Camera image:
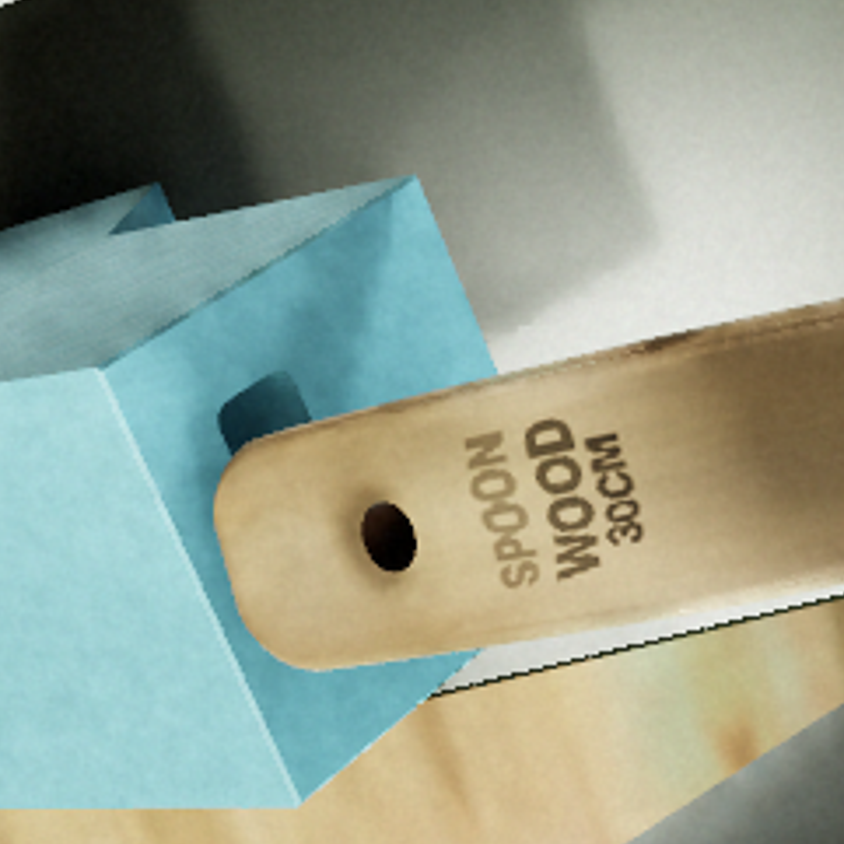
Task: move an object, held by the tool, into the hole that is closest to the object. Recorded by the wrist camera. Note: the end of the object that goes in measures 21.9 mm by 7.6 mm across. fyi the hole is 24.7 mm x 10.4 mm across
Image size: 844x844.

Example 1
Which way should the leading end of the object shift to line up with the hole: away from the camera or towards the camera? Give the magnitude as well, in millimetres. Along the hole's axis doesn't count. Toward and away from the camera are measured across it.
Away, 8.8 mm
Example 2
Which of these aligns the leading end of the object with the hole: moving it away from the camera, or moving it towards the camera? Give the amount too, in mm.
Away, 8.8 mm
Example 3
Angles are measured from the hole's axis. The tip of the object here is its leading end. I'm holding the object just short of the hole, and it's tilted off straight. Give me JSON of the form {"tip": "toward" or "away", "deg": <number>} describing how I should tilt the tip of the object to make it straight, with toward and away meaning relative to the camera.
{"tip": "away", "deg": 2}
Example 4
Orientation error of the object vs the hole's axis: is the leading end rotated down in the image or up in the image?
Down
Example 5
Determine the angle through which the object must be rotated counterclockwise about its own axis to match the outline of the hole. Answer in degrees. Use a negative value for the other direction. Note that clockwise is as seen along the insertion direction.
+14
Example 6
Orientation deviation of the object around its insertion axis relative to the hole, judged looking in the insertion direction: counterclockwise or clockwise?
clockwise
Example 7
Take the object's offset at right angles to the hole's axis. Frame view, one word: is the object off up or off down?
down
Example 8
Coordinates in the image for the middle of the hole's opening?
[301, 504]
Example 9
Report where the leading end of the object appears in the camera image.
[247, 560]
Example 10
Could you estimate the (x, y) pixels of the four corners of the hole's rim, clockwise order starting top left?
[210, 411], [286, 362], [387, 592], [316, 647]
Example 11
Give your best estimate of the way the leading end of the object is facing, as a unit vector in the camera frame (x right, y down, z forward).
[-0.81, 0.19, 0.56]
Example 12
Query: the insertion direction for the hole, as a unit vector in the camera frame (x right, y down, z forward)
[-0.80, 0.11, 0.59]
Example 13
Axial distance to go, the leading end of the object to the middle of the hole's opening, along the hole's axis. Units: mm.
2.1 mm
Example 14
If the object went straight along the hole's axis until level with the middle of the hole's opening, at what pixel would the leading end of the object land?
[232, 561]
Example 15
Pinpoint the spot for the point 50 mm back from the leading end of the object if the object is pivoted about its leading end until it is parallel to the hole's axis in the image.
[664, 524]
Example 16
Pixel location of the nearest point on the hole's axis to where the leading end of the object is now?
[316, 503]
